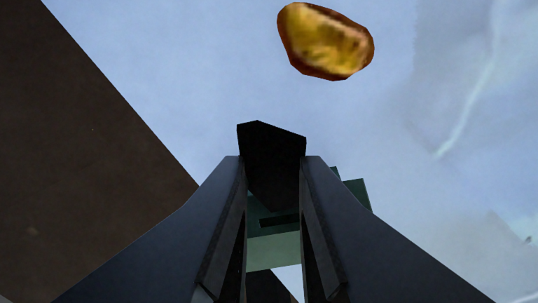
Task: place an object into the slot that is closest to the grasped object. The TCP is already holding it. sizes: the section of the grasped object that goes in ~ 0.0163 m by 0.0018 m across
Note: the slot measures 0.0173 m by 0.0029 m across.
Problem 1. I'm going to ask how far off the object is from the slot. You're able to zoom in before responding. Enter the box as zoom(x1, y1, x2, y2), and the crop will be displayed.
zoom(220, 110, 360, 250)
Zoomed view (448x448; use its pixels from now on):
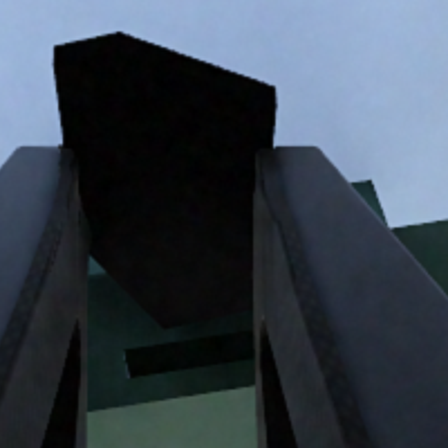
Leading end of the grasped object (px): x=193, y=318
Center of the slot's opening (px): x=217, y=349
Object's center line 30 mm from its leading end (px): x=140, y=107
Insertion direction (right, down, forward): [0.07, 0.53, 0.84]
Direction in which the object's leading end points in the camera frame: [0.15, 0.63, 0.76]
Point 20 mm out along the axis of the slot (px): x=207, y=250
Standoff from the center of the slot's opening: 3 mm
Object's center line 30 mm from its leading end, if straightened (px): x=172, y=148
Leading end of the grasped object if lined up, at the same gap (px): x=215, y=336
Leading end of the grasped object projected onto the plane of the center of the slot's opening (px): x=195, y=332

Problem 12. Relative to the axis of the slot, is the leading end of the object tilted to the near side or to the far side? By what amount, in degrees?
Near side, 8 degrees

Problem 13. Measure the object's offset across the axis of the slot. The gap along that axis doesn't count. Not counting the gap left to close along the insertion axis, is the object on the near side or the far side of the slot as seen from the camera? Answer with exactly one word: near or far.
far

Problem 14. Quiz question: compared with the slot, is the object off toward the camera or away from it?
Away from it

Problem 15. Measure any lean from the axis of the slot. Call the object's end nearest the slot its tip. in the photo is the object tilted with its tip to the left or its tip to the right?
right

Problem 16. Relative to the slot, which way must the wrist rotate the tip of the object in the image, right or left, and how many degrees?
Left, 4 degrees

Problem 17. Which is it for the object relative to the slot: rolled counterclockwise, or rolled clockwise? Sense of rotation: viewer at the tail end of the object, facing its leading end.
Clockwise

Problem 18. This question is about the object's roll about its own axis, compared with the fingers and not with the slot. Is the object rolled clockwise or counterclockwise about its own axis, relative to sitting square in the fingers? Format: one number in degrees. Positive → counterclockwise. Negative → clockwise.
0
